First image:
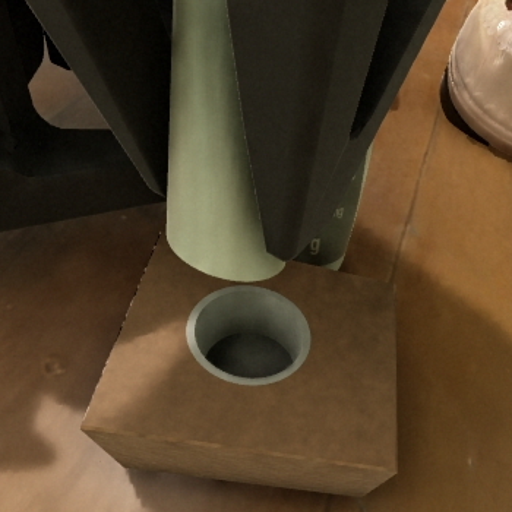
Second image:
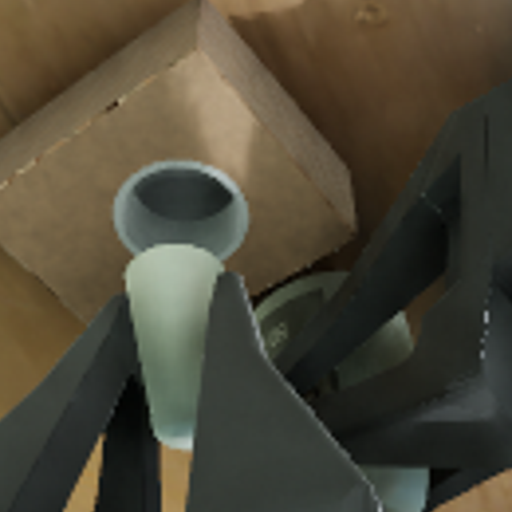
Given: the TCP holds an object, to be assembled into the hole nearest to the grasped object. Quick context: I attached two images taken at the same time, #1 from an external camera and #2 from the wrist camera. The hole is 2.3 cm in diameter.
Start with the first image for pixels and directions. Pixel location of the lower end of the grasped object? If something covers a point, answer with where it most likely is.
(229, 247)

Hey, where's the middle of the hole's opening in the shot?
(250, 332)

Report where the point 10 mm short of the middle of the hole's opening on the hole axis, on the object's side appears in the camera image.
(251, 299)

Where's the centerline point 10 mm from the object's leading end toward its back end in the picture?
(235, 172)

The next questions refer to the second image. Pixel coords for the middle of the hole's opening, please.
(180, 217)

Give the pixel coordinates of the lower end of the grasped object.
(175, 275)

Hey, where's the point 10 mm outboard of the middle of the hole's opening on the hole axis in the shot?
(177, 248)

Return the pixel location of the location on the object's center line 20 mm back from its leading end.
(176, 372)

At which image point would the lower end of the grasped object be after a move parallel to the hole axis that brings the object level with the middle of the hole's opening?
(182, 199)

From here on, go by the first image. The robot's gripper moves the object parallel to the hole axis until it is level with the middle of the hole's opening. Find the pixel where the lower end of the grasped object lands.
(234, 341)

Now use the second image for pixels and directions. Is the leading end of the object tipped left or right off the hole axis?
Left

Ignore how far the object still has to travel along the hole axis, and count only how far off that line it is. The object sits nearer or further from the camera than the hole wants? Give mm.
Nearer, 4 mm.

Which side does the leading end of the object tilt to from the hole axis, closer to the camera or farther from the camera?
Closer

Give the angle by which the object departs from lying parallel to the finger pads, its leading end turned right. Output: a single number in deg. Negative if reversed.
1
